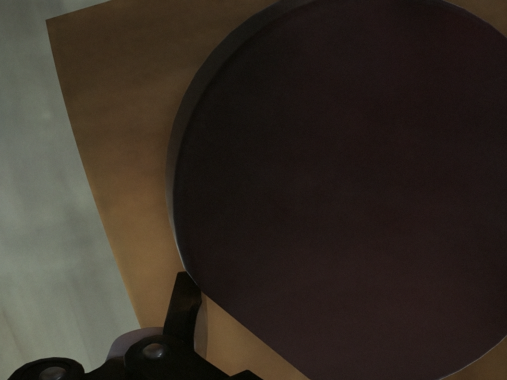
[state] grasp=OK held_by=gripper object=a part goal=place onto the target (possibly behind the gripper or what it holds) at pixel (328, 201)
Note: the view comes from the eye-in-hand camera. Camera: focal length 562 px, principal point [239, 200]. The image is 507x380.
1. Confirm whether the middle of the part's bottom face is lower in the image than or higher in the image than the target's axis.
higher
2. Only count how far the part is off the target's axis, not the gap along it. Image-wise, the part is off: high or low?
High
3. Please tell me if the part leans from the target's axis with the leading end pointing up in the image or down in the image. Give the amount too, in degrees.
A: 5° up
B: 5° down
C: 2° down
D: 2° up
A
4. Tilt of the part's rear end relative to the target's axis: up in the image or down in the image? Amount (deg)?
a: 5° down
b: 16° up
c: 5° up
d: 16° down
a
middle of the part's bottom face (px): [347, 190]
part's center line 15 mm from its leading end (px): [361, 208]
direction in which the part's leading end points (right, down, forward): [-0.03, -0.30, 0.95]
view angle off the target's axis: 20°
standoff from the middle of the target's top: 33.5 mm
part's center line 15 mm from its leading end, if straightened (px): [366, 202]
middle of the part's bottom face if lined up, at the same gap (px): [361, 228]
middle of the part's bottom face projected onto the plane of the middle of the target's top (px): [316, 170]
